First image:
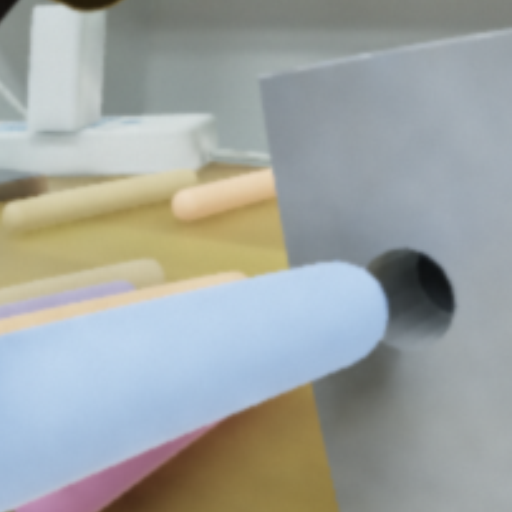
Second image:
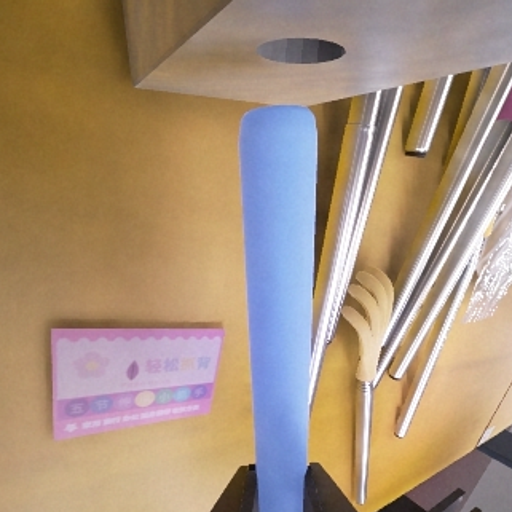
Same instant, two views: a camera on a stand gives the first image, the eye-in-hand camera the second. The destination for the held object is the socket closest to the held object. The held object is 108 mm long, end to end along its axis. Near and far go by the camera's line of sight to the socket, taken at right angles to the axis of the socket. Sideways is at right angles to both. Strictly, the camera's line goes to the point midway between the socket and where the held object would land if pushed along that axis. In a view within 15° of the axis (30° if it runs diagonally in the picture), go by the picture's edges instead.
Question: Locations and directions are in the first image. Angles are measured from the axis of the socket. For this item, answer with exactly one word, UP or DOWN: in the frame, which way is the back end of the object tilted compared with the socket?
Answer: UP
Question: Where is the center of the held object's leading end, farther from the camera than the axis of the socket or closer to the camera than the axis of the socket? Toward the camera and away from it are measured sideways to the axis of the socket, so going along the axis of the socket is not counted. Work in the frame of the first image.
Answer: farther
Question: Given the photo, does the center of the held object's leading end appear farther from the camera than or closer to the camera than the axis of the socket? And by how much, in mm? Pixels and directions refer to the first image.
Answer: 3.5 mm farther
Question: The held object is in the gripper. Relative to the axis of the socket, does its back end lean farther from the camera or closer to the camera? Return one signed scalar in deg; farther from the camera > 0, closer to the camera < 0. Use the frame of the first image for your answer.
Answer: -4
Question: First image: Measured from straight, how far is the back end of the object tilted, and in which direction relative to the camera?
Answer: 4°, toward the camera
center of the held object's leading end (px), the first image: x=347, y=310
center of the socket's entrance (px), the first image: x=405, y=300
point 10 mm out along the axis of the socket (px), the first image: x=369, y=320
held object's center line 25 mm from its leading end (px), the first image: x=237, y=344
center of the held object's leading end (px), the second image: x=277, y=113
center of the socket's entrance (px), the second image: x=300, y=52
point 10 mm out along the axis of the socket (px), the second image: x=294, y=133
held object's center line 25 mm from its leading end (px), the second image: x=279, y=276
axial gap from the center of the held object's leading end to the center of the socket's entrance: 7.7 mm
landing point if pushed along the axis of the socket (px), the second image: x=280, y=46
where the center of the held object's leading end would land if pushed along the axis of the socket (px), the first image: x=376, y=295
